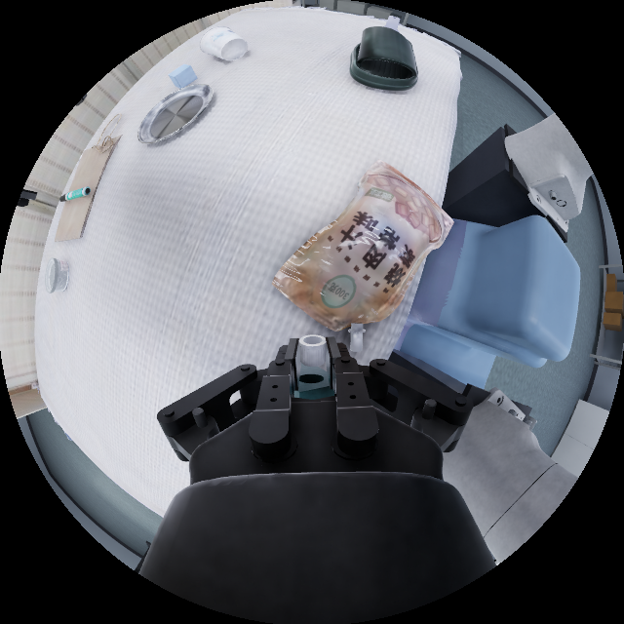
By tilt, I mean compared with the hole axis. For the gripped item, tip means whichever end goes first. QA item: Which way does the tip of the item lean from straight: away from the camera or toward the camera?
The tip leans 14° away from the camera.

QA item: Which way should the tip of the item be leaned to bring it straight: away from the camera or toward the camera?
The tip should be leaned 14° toward the camera.

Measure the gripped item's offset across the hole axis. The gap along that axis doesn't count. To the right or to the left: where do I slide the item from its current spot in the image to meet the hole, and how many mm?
To the left, 1.7 mm
